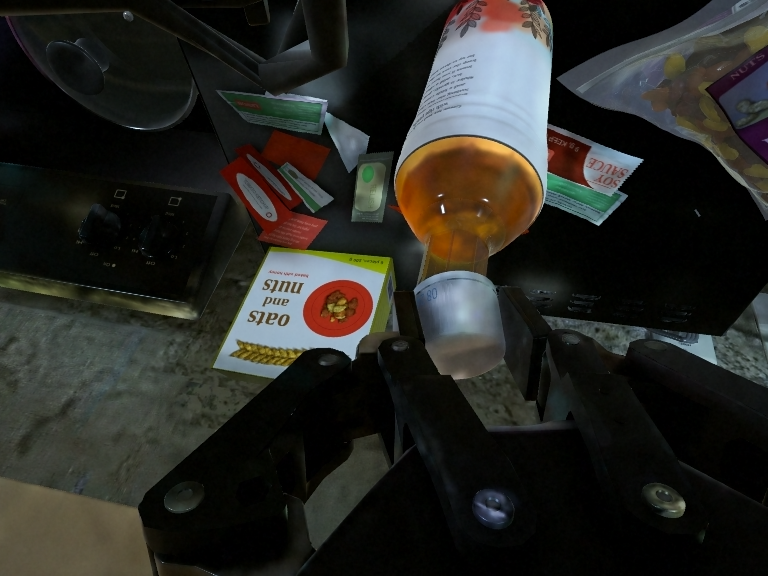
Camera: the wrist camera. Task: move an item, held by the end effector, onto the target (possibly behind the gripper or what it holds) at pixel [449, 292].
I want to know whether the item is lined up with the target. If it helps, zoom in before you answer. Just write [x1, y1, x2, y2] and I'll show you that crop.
[350, 210, 520, 380]
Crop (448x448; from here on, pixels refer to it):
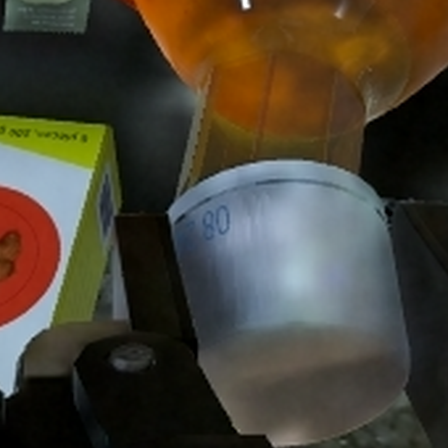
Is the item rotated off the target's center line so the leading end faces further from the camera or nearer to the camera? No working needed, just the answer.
further
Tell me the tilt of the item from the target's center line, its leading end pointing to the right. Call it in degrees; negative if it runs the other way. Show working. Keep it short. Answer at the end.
Leading end at (270, 235)
20 mm back along its center line: (287, 360)
If it were straight, that would be at (252, 361)
The difference has a component of 34.8 px to the right
At about 8.1 px/mm, that's 34.8 / 8.1 = 4.3 mm
Its tail end leans asin(4.3 / 20) = 12° that way, so its leading end points to the left
Answer: -12
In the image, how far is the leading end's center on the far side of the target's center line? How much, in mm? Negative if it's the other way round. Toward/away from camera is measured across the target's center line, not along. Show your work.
Leading end at (270, 235), target at (260, 216)
Gap along the axis ≈ 7.9 mm
Pushed straight on, it lands at (277, 190)
Its miss has a component of 28.5 px nearer to the camera
Scale that way ≈ 4.43 px/mm
Offset = 28.5 / 4.43 = 6.4 mm
Answer: -6.4
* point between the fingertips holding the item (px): (270, 278)
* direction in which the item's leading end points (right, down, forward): [-0.02, -0.77, 0.64]
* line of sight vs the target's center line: 52 degrees
